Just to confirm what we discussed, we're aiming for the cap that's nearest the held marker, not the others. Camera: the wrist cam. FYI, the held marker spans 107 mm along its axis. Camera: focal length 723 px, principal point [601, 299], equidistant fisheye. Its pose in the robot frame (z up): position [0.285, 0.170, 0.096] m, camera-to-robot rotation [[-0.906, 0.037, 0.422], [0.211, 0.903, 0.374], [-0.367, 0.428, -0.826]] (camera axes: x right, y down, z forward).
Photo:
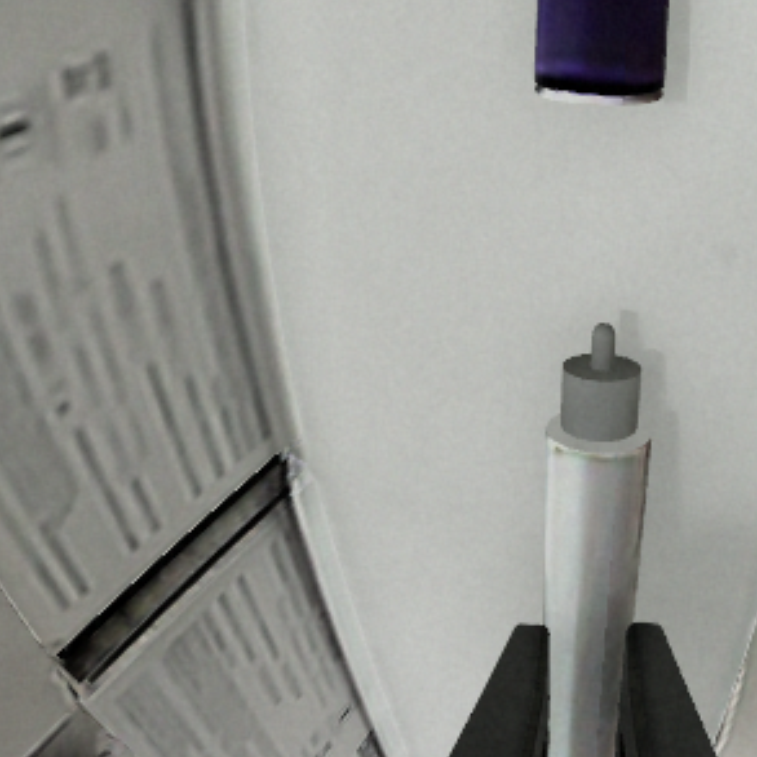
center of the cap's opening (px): [598, 91]
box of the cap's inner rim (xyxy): [545, 81, 651, 103]

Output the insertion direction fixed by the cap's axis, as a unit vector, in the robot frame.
[-0.27, -0.96, 0.00]
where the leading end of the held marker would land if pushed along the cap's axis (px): [616, 92]
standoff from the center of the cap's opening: 26 mm

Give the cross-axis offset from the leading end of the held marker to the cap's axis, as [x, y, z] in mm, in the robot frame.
[1.7, -0.5, 0.5]

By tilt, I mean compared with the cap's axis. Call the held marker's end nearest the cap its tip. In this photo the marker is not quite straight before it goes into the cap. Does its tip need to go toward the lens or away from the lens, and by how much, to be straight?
Toward the lens, 13°

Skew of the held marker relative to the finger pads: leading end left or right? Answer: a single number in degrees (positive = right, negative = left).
0

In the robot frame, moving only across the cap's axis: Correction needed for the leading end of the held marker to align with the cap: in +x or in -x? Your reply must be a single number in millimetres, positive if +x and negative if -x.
2
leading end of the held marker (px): [604, 322]
